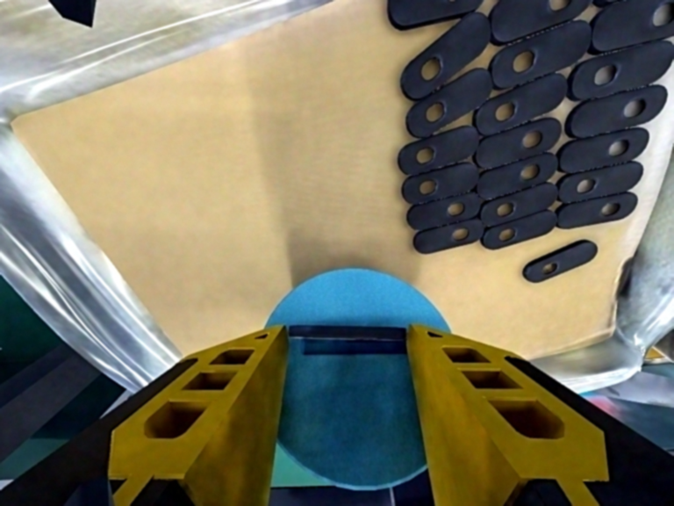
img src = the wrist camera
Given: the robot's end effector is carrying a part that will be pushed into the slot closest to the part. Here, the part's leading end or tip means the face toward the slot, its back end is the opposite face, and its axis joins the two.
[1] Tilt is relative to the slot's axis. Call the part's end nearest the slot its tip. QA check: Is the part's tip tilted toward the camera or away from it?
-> The tip is tilted 21° away from the camera.

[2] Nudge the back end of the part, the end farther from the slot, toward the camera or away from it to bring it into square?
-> Away from it

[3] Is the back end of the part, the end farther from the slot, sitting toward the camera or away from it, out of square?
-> Toward the camera

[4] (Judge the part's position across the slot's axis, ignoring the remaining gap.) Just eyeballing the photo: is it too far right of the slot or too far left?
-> It's too far left.

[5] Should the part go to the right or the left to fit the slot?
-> It should go to the right.

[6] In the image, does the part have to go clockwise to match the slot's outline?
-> No.

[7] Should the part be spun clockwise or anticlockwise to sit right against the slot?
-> anticlockwise

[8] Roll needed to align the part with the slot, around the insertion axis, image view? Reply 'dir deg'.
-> ccw 2
